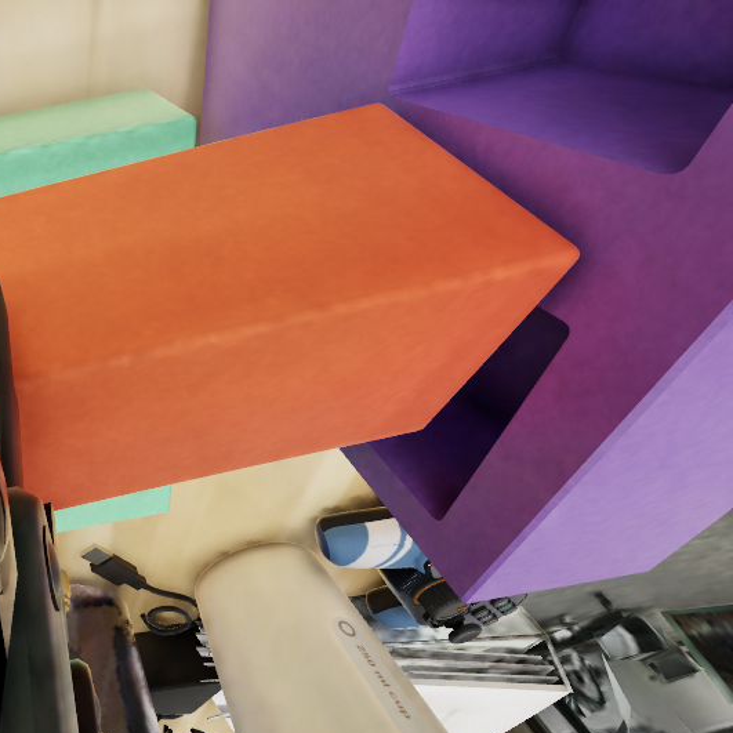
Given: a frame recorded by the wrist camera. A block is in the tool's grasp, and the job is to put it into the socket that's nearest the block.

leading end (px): (405, 272)
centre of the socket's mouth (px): (396, 357)
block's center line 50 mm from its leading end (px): (97, 344)
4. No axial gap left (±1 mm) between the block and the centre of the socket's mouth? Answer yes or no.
yes
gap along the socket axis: 1 mm
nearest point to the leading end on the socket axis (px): (390, 358)
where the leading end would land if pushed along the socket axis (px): (411, 270)
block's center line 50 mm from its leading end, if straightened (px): (94, 332)
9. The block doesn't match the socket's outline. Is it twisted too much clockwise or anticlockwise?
clockwise
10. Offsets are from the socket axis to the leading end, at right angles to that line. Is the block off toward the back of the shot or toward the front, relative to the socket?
Toward the front
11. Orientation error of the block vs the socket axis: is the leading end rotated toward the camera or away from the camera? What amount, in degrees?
0 deg
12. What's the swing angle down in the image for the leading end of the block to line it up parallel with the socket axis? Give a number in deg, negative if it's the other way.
2
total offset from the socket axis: 15 mm
